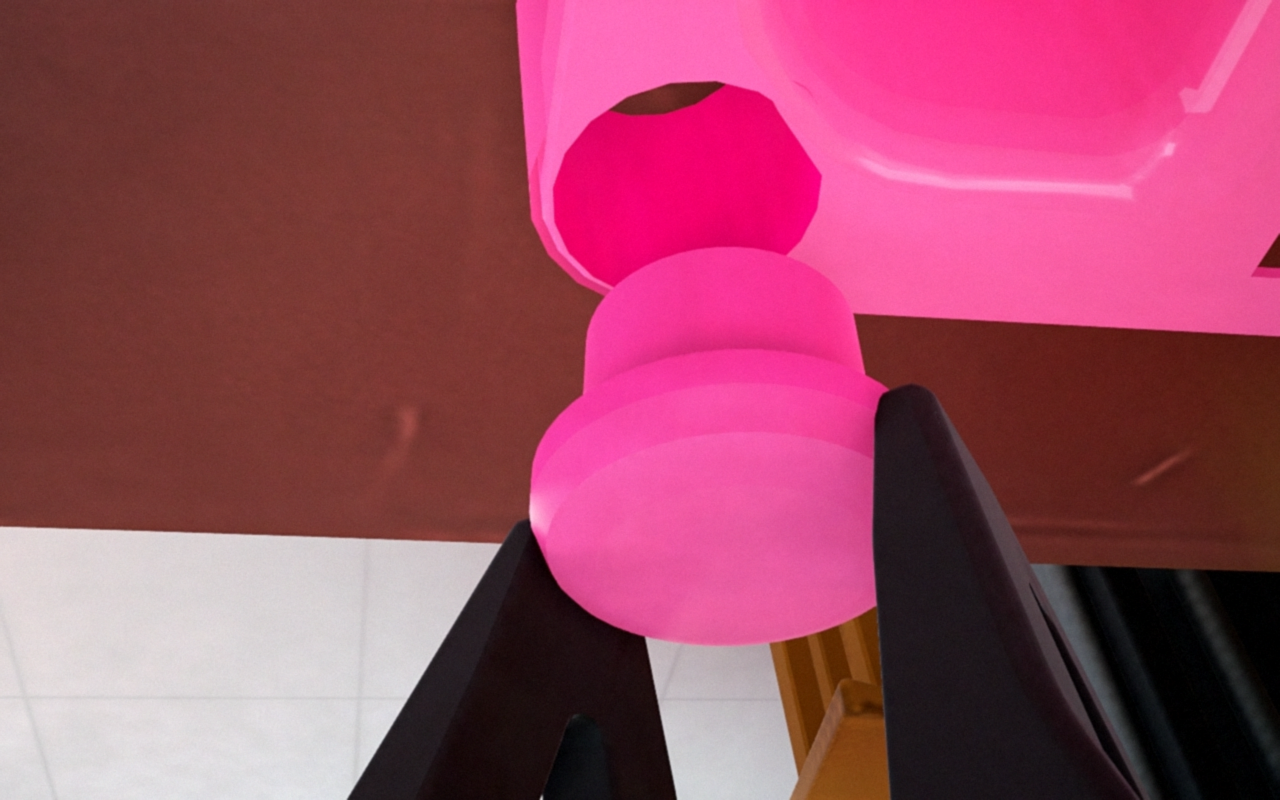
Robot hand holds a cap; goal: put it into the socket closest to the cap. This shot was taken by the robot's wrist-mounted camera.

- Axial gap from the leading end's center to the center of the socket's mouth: 15.8 mm
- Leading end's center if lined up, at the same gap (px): [713, 319]
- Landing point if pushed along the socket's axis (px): [694, 226]
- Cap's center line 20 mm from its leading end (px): [734, 551]
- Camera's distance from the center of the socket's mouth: 11.4 cm
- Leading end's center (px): [720, 346]
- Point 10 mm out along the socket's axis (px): [703, 271]
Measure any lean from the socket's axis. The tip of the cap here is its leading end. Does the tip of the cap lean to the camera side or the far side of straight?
It leans to the camera side, by 2°.
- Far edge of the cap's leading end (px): [739, 430]
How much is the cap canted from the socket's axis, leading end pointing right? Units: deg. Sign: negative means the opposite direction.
+6
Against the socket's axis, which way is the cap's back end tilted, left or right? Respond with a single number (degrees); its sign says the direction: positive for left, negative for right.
+6
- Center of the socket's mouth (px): [687, 198]
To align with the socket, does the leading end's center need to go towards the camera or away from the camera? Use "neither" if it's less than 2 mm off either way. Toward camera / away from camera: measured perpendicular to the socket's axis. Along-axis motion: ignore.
Towards
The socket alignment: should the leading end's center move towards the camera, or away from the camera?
Towards
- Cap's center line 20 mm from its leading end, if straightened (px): [762, 540]
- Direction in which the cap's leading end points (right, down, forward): [-0.01, -0.76, 0.65]
